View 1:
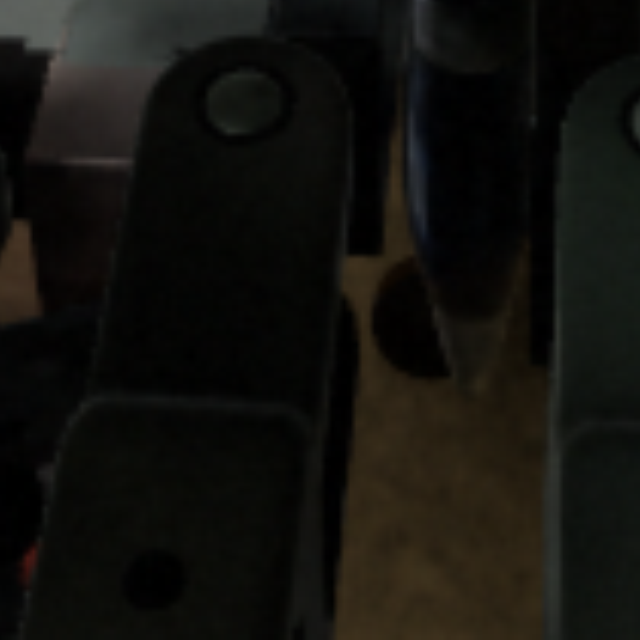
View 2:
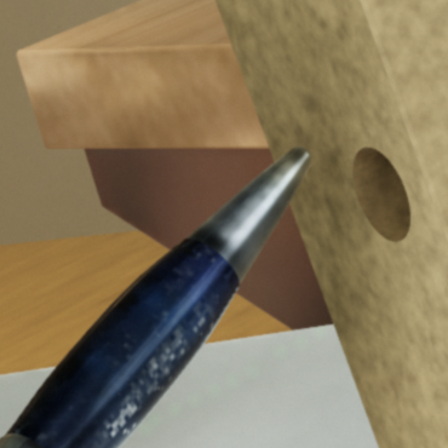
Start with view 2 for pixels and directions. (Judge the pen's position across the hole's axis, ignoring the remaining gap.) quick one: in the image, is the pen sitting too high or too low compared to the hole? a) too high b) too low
a

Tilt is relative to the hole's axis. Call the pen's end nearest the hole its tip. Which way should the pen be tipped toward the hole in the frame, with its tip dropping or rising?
dropping

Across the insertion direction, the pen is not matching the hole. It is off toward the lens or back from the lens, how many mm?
Back from the lens, 2.6 mm.

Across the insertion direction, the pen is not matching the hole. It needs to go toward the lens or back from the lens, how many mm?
Toward the lens, 2.6 mm.
